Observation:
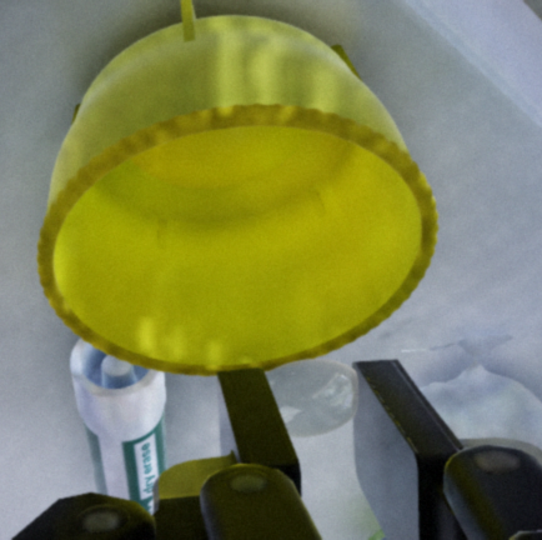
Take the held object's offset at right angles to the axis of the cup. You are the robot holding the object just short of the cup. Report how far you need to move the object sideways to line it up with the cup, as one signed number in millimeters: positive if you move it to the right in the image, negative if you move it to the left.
-7.2 mm

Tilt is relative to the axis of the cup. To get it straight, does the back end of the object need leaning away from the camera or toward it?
Toward the camera

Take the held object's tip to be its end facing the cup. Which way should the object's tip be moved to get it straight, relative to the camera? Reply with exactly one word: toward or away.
away

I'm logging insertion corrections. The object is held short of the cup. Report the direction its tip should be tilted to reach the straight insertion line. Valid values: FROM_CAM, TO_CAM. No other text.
FROM_CAM

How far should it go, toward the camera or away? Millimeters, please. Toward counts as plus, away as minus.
+29.4 mm

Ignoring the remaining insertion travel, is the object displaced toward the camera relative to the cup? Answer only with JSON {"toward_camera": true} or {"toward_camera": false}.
{"toward_camera": false}
